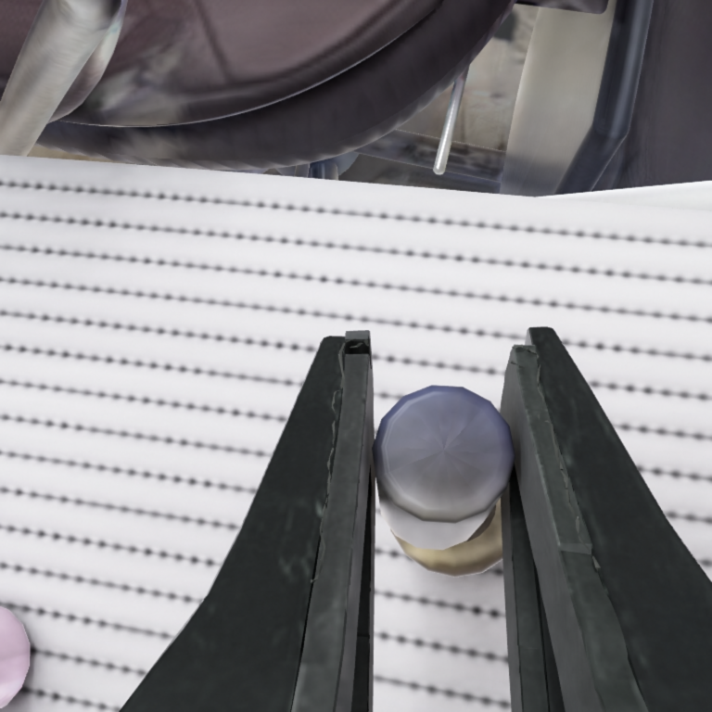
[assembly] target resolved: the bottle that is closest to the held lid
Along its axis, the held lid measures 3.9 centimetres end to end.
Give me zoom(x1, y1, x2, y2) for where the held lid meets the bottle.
zoom(340, 350, 580, 590)
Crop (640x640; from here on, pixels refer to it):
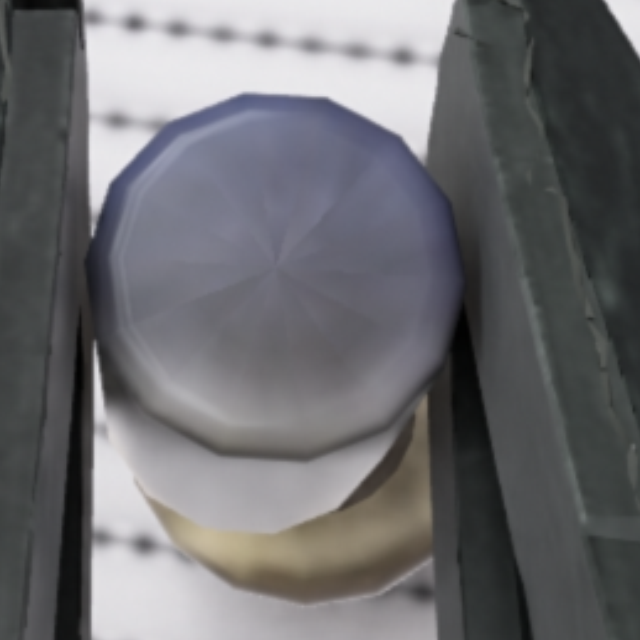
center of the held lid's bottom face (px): (248, 386)
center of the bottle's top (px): (306, 402)
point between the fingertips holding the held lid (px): (258, 48)
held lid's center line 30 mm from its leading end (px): (267, 302)
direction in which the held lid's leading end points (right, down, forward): [0.07, 0.28, 0.96]
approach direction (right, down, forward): [0.15, 0.20, 0.97]
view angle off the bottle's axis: 2°
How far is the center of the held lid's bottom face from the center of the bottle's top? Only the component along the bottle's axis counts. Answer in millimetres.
Can't tell exactly from nearly end-on: about 0 to 10 mm. A side view would settle it.
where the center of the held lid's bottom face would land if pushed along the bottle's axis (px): (250, 387)
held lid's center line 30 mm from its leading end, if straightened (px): (205, 362)
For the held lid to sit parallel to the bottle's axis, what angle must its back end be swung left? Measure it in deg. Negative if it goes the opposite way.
5
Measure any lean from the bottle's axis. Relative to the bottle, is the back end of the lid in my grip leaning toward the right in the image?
Yes
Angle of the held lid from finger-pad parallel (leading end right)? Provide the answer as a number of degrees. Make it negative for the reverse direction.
0
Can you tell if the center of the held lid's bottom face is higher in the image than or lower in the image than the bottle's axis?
higher
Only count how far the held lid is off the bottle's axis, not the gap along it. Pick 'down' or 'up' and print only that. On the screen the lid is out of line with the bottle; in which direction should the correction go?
down
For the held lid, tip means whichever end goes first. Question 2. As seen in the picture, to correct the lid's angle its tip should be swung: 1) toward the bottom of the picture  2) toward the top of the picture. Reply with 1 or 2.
2
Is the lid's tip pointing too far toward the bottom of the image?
Yes
